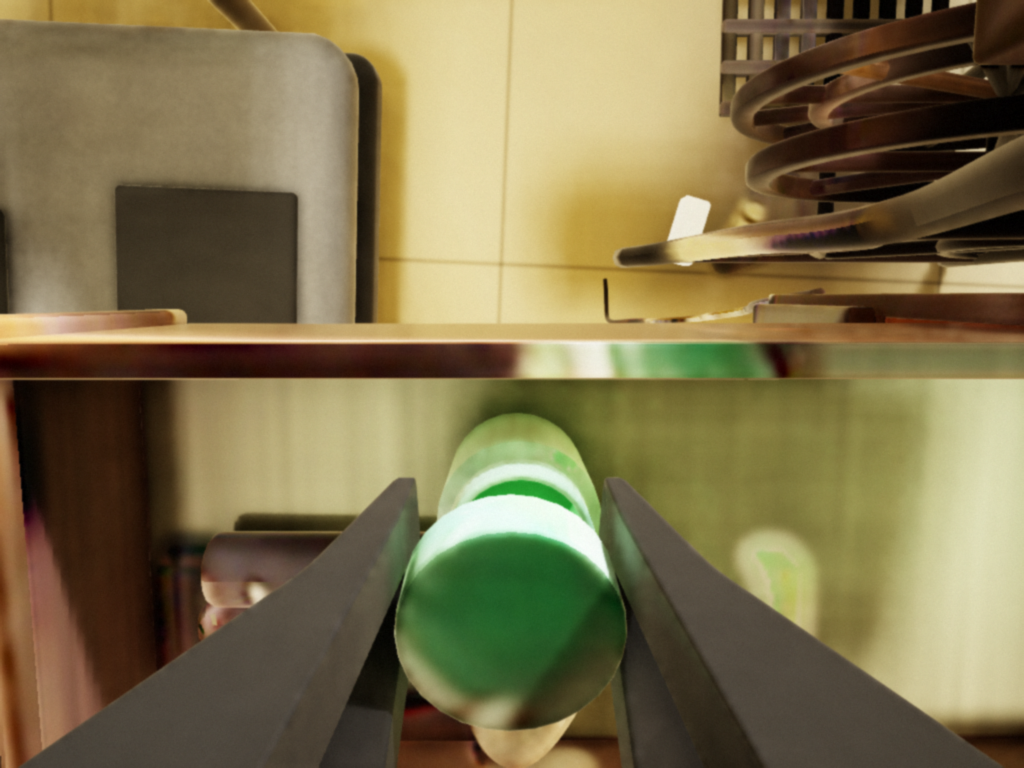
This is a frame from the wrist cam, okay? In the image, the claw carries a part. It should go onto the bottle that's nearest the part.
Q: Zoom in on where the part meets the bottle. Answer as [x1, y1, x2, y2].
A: [340, 320, 750, 730]
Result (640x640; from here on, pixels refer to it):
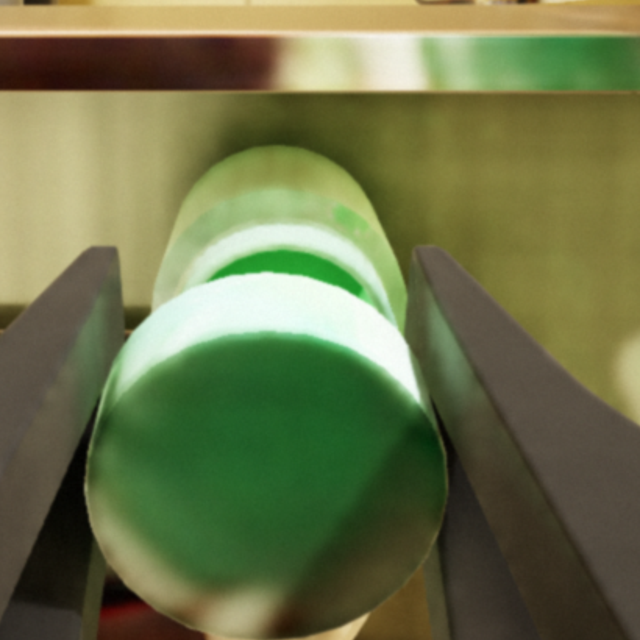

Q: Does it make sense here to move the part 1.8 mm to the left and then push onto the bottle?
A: No. That move goes the wrong way. Tilt the part's tail end 10° nearer to the camera, pivoting on its leading end. Move the part 1.8 mm to the right. Then slide it straight on.
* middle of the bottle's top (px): [281, 353]
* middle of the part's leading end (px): [265, 420]
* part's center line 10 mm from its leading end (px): [266, 487]
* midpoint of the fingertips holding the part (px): [265, 292]
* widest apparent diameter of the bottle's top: 238 px
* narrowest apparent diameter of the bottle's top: 225 px
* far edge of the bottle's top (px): [284, 468]
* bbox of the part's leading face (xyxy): [102, 270, 429, 558]
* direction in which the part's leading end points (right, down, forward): [-0.01, -0.28, 0.96]
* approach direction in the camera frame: [0.00, -0.12, 0.99]
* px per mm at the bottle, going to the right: 9.5
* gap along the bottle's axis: 17.6 mm
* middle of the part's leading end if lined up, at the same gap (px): [285, 419]
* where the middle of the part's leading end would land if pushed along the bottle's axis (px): [265, 354]
